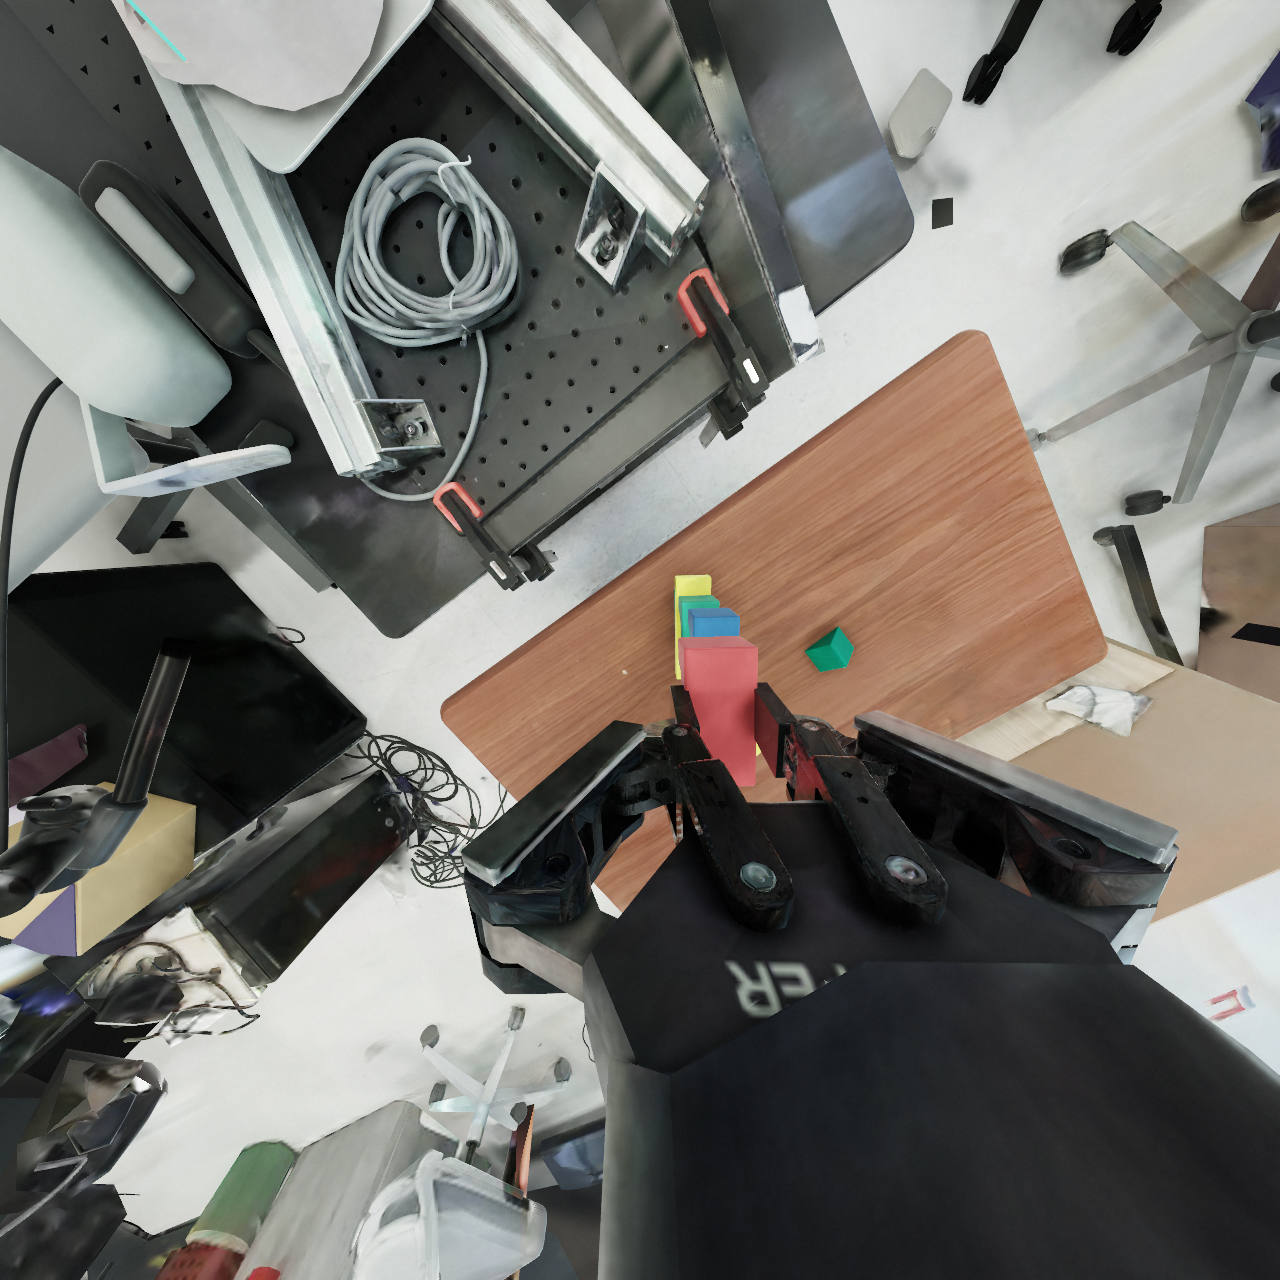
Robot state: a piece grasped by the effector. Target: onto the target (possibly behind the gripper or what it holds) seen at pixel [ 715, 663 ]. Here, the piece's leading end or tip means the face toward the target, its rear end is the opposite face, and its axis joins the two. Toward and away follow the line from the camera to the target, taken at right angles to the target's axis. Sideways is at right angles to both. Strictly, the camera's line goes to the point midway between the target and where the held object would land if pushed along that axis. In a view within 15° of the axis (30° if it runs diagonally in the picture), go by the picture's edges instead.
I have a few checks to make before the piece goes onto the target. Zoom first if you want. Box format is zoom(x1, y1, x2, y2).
zoom(520, 540, 790, 810)
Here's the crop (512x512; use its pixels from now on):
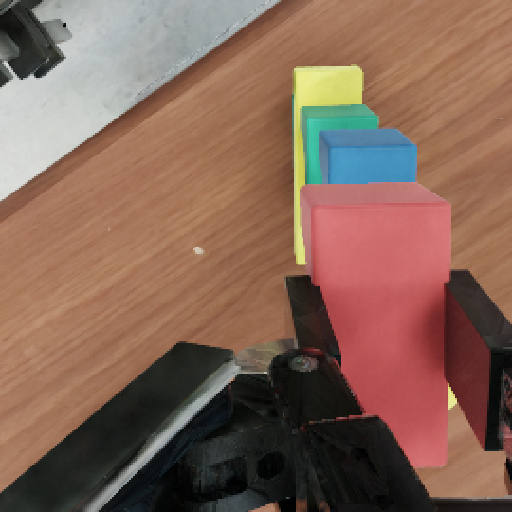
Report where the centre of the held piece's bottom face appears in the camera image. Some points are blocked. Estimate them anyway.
(358, 299)
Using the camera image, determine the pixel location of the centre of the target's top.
(371, 234)
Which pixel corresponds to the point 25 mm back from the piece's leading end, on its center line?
(377, 334)
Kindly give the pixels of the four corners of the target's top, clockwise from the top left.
(328, 147), (419, 144), (411, 317), (326, 319)
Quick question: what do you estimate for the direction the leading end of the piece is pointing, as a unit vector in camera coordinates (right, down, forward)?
[0.01, -0.16, 0.99]
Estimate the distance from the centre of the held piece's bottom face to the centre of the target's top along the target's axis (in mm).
59 mm
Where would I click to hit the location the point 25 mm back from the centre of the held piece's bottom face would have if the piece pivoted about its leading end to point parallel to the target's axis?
(378, 346)
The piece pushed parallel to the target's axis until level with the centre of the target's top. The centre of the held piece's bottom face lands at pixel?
(327, 224)
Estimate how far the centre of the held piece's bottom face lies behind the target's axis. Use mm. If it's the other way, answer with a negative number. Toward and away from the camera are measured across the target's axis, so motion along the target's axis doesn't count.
-10
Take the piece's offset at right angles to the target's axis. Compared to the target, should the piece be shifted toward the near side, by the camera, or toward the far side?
Toward the far side, 10 mm.
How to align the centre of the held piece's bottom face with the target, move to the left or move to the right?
Right
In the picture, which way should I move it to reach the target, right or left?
right
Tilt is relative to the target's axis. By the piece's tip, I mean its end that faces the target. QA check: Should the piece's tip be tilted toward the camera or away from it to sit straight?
The tip should be tilted 6° toward the camera.
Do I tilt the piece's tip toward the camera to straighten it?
Yes.
